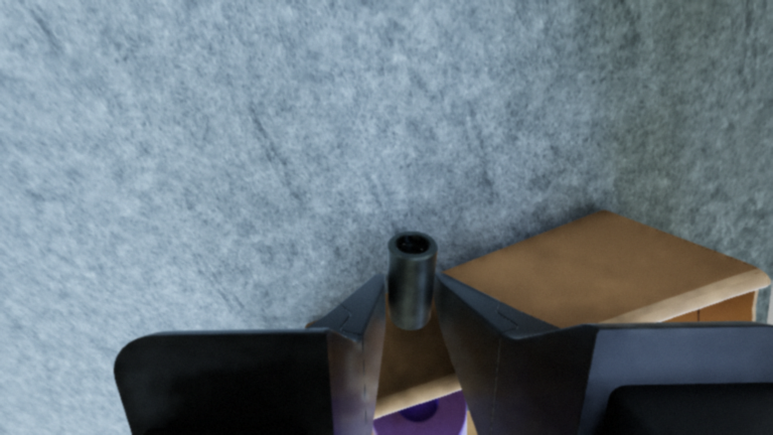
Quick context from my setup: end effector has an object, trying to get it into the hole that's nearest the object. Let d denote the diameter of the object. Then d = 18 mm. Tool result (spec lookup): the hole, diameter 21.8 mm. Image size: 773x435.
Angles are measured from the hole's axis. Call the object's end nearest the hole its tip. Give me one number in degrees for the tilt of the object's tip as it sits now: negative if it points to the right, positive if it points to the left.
+6°

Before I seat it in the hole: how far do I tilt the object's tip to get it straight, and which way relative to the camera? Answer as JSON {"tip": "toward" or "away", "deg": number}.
{"tip": "toward", "deg": 9}
